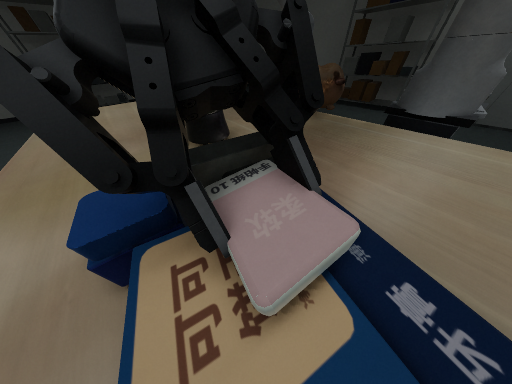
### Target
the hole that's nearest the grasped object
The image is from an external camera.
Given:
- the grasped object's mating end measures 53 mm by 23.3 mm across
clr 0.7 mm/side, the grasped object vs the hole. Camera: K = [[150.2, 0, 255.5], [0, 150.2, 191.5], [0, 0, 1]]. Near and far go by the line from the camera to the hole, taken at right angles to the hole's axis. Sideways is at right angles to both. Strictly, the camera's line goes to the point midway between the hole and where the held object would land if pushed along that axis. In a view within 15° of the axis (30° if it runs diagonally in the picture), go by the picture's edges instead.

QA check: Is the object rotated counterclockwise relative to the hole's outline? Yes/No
Yes
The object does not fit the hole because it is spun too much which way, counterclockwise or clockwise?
counterclockwise
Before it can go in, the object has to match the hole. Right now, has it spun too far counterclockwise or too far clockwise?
counterclockwise
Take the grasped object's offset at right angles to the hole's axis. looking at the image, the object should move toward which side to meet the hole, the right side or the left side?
the right side
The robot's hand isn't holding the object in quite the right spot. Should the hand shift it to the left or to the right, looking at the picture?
It should shift it to the right.
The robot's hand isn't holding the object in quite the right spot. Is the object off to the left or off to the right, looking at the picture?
It's off to the left.
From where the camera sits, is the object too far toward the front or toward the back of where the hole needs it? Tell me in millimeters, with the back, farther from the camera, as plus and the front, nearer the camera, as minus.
-10 mm
